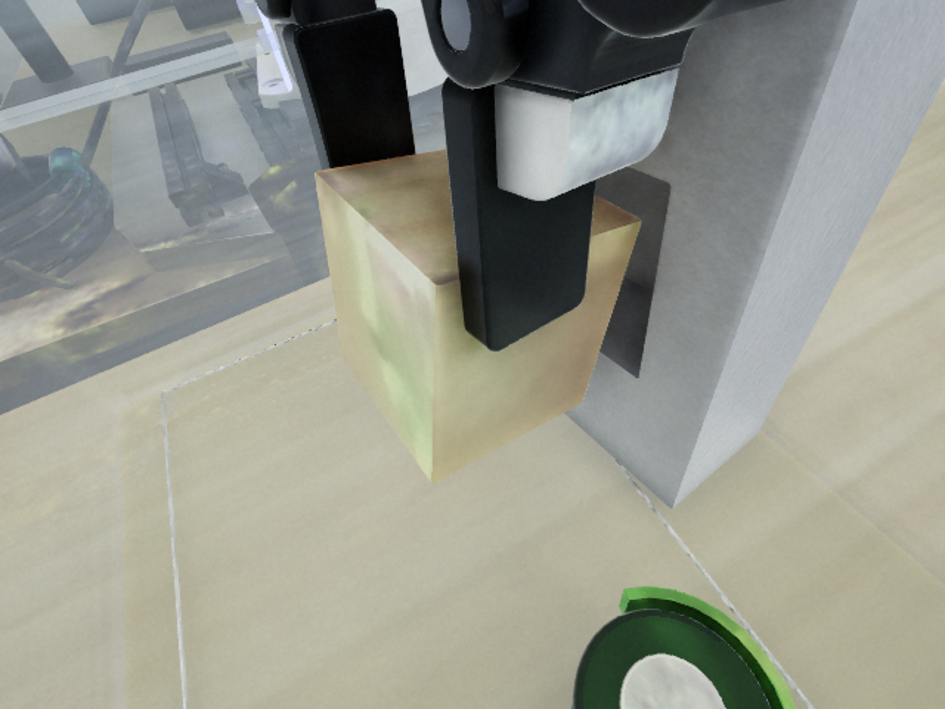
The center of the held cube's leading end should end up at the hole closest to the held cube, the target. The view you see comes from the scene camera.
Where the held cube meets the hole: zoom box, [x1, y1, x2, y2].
[290, 80, 730, 520]
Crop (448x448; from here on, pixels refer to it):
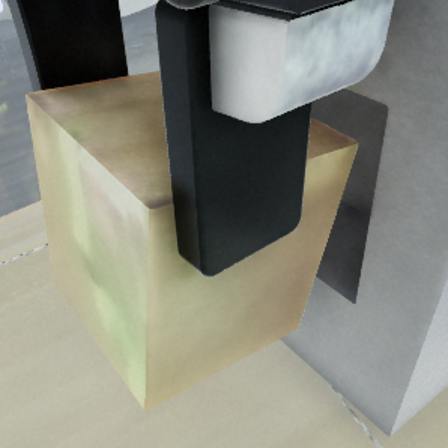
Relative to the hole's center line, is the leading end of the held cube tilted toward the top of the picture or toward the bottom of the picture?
down
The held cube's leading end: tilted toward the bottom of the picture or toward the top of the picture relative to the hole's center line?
down
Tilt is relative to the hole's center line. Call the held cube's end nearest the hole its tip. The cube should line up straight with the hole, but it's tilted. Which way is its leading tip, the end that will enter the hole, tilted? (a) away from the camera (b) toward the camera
a
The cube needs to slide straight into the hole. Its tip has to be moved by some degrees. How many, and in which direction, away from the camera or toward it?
10 degrees, toward the camera.
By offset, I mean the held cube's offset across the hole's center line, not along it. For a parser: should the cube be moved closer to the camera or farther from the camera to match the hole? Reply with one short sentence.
It should be moved closer to the camera.
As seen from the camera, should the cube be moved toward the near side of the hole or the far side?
near
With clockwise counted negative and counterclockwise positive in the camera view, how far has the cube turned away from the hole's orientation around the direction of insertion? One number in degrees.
-3°
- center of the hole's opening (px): (286, 175)
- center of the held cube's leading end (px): (255, 198)
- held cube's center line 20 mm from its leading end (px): (190, 221)
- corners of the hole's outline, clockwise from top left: (213, 36), (389, 105), (355, 305), (231, 213)
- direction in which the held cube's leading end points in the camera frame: [0.82, -0.34, 0.46]
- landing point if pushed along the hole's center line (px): (273, 188)
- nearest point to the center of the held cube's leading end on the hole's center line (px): (267, 187)
